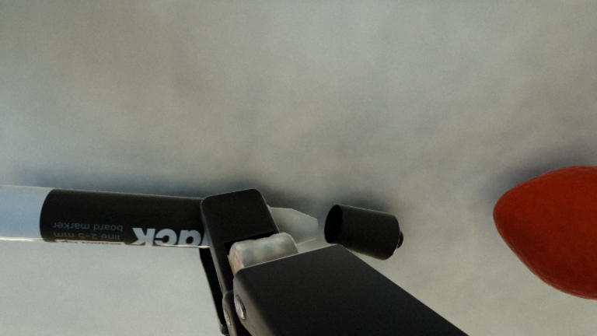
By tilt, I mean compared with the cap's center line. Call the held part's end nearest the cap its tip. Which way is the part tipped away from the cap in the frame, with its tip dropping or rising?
rising
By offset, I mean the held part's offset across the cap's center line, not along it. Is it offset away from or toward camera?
Away
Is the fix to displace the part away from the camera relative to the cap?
No
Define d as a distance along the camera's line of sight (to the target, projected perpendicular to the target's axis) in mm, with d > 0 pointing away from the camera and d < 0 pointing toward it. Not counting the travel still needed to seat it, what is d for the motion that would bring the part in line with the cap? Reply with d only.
-6
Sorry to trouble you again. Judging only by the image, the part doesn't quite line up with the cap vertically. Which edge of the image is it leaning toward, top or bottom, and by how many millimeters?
Bottom, 3 mm
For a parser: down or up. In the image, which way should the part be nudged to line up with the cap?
up
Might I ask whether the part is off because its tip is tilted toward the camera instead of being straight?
Yes
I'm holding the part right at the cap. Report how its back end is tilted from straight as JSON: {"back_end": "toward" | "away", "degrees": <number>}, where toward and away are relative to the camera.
{"back_end": "away", "degrees": 6}
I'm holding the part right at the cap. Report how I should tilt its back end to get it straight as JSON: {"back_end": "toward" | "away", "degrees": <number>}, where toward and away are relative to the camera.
{"back_end": "toward", "degrees": 6}
